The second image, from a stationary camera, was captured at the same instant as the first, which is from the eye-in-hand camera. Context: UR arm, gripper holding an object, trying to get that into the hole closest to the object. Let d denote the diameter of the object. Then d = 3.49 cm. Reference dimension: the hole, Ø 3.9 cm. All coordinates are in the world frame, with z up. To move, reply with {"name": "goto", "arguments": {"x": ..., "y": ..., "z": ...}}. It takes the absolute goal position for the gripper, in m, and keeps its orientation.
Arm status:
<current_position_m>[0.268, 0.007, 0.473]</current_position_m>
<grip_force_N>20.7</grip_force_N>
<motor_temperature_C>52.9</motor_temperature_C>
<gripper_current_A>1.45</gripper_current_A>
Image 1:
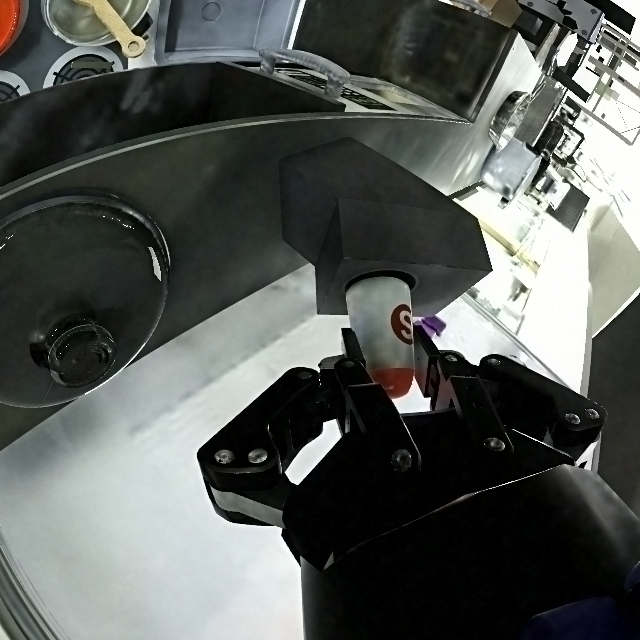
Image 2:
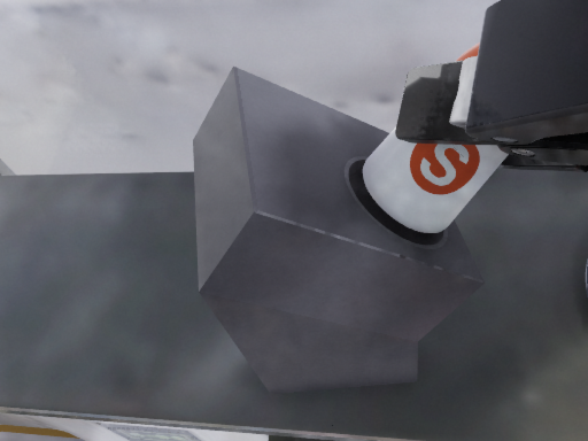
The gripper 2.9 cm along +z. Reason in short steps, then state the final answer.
Now at [0.268, 0.007, 0.473]
Move by [0.000, 0.000, 0.029]
x: 0.268 + 0.000 = 0.268
y: 0.007 + 0.000 = 0.007
z: 0.473 + 0.029 = 0.502
Answer: {"name": "goto", "arguments": {"x": 0.268, "y": 0.007, "z": 0.502}}
